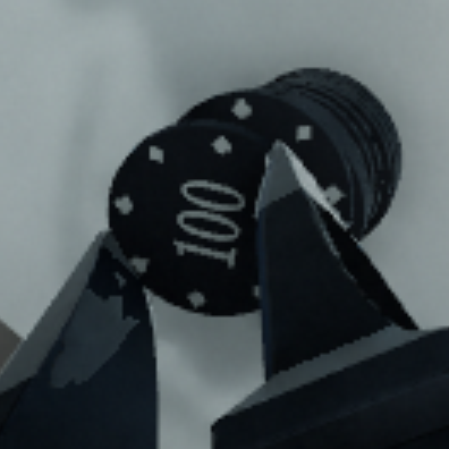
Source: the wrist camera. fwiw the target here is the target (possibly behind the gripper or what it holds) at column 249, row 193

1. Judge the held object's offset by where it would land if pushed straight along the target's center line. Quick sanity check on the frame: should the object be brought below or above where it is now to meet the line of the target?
Above
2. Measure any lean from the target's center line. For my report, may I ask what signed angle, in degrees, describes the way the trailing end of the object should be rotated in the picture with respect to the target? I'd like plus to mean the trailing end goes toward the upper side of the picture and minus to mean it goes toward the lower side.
+9.8°
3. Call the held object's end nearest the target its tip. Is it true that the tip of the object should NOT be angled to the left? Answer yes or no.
yes
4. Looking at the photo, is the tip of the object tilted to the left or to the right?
To the left.
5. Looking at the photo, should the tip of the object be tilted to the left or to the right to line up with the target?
To the right.
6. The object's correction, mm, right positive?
5 mm
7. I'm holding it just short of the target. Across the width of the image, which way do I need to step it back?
To the right.
